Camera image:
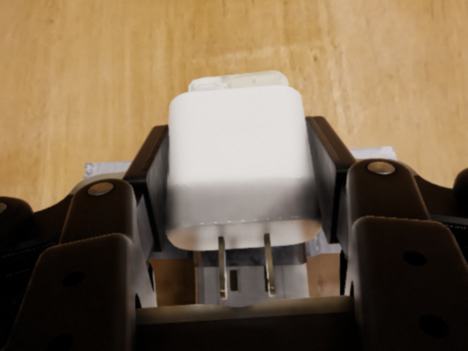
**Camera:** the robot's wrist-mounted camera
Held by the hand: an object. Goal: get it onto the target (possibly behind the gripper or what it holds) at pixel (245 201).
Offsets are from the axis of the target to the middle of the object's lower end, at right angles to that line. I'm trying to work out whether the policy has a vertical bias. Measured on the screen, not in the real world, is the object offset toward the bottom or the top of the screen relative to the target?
Top

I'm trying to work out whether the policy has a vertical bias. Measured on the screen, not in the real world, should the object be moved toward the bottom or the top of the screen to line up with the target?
Bottom

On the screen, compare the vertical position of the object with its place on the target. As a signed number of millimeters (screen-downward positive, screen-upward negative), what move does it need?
+3 mm

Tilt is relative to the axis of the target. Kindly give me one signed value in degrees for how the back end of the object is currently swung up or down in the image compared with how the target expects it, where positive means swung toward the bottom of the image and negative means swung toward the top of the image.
-12°

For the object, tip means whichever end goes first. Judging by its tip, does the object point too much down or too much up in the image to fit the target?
down

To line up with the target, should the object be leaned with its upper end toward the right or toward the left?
Its upper end should be leaned toward the left.

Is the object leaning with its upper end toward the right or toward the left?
Its upper end is leaning toward the right.

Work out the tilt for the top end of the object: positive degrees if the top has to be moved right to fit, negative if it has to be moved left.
-3°
